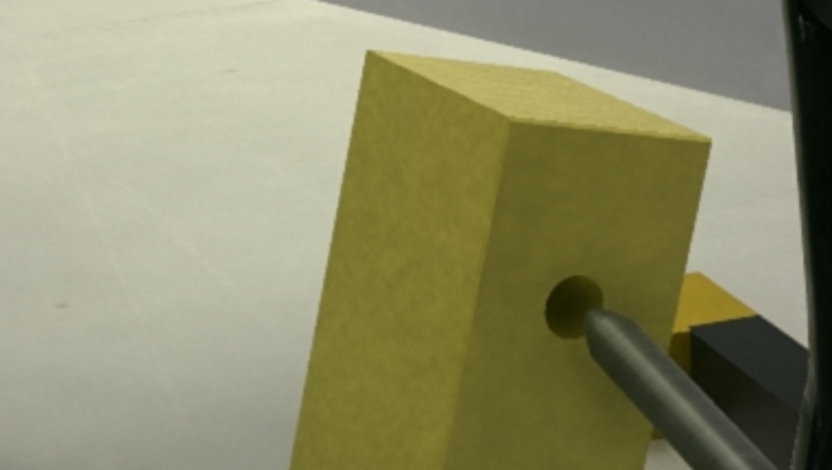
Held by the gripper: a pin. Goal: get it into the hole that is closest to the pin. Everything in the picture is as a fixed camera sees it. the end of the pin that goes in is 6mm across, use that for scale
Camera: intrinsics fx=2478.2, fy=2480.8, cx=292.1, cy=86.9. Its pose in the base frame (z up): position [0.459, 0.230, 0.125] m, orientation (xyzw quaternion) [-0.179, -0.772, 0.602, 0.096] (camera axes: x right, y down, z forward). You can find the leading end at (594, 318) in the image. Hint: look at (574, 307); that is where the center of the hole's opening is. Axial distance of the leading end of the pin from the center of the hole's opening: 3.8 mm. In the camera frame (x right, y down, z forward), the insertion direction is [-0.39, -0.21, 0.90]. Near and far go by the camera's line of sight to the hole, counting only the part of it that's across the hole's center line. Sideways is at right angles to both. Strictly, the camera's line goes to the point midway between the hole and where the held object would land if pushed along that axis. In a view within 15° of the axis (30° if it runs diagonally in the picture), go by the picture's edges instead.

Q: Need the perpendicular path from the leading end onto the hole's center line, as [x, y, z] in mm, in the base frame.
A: [0.2, 0.0, 0.1]
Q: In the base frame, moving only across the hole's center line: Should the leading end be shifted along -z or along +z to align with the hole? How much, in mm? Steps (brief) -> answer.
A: Move down in the image ≈ 0.0 mm, along [0.61, 0.00, -0.79]
Move farther from the camera ≈ -0.3 mm, along [-0.79, 0.00, -0.61]
z: 0.0 × -0.79 + -0.3 × -0.61 = 0.2 mm
So: 0.2 mm +z
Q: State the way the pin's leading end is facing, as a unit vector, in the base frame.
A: [-0.07, -0.98, 0.18]
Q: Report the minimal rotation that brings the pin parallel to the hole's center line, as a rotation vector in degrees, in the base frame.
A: [10, 0, 4]
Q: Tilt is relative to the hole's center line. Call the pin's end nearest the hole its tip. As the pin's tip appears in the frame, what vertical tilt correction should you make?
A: Tip tilted down
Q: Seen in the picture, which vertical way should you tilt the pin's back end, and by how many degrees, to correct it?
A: Up, 11°
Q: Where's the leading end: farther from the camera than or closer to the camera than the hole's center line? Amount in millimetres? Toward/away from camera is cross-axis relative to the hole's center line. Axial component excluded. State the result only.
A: 0.3 mm farther
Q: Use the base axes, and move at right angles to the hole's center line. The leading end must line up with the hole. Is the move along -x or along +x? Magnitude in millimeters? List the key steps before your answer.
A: Move down in the image ≈ 0.0 mm, along [0.61, 0.00, -0.79]
Move farther from the camera ≈ -0.3 mm, along [-0.79, 0.00, -0.61]
x: 0.0 × 0.61 + -0.3 × -0.79 = 0.2 mm
So: 0.2 mm +x
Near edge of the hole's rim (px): (550, 293)
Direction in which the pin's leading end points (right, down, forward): [-0.33, -0.39, 0.86]
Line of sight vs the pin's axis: 39°
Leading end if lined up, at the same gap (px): (592, 318)
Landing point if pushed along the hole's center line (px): (576, 308)
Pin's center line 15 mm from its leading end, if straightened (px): (668, 362)
